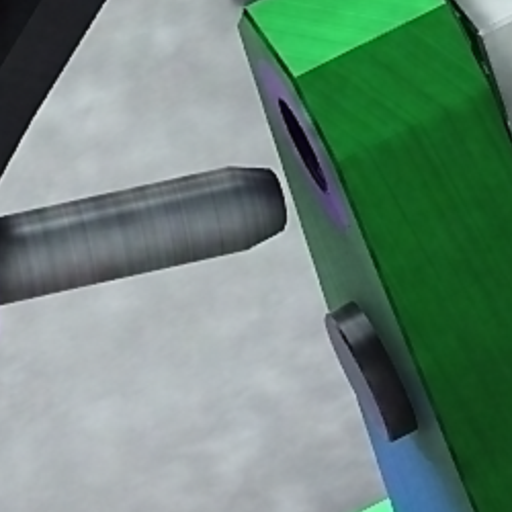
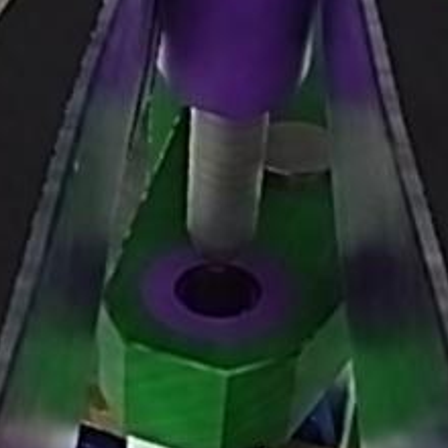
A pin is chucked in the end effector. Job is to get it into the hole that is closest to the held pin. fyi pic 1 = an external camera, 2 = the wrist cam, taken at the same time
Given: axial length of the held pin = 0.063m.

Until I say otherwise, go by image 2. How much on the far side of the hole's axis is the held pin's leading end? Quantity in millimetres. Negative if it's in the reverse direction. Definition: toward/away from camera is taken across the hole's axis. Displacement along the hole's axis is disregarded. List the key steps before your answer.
Image 2: leading end at [220, 244], hole at [218, 290]
Image 1: leading end at [278, 199], hole at [304, 145]
Let g be the gap along the axis, d the offset away from image 2's camera, and s the offset to the right in image 2
s ≈ -0.1 mm
In image 2 it looks 5.6 mm out along the axis: 0.77 g + 0.63 d = 5.6
In image 1 it looks 3.3 mm across the axis (down is positive): 0.92 d - 0.39 s = 3.3
Solving: g = 4.4 mm, d = 3.5 mm
Final answer: 3.5

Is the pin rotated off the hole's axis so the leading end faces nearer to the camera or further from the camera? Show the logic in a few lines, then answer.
If it were straight, the pin would be seen about 53° from end-on
It's seen about 37° from end-on
Its back end leans 53 - 37 = 16° nearer to the camera, so its leading end points further from the camera
Final answer: further
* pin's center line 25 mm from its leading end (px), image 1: [17, 257]
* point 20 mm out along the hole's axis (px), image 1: [112, 244]
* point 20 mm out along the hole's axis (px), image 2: [226, 149]
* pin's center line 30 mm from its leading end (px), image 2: [233, 62]
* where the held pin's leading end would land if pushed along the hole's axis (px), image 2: [218, 272]
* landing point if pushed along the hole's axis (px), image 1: [319, 178]

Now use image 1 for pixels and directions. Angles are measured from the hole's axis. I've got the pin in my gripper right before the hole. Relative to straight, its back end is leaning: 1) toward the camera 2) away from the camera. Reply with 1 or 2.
1

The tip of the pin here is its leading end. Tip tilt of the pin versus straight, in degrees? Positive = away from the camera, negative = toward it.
+6°
